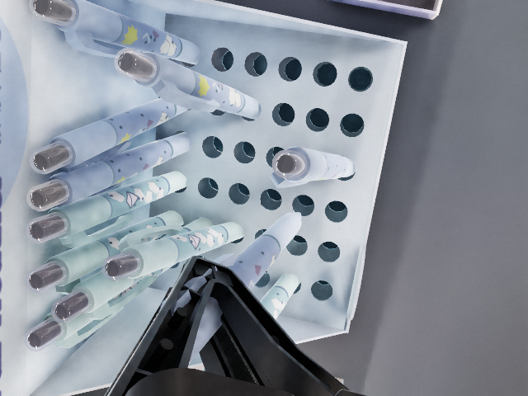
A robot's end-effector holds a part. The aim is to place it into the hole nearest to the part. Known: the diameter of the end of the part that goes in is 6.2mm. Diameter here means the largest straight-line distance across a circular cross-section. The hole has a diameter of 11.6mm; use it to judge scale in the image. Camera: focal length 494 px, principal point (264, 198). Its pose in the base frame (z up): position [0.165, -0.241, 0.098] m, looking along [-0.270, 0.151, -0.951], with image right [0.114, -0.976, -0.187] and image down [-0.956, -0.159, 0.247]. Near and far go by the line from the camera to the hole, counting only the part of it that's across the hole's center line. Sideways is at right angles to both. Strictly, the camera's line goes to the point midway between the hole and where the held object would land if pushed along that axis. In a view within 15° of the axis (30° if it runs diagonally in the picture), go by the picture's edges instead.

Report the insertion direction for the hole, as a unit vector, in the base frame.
[0.00, 0.00, -1.00]
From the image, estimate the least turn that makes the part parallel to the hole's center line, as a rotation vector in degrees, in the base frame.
[7, 0, 0]
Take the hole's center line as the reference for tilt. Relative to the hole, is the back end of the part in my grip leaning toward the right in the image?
No
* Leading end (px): (298, 214)
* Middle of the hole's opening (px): (303, 205)
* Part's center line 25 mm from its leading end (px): (285, 229)
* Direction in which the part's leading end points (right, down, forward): [0.31, -0.22, 0.93]
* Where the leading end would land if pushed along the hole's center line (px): (303, 204)
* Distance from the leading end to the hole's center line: 0.5 mm
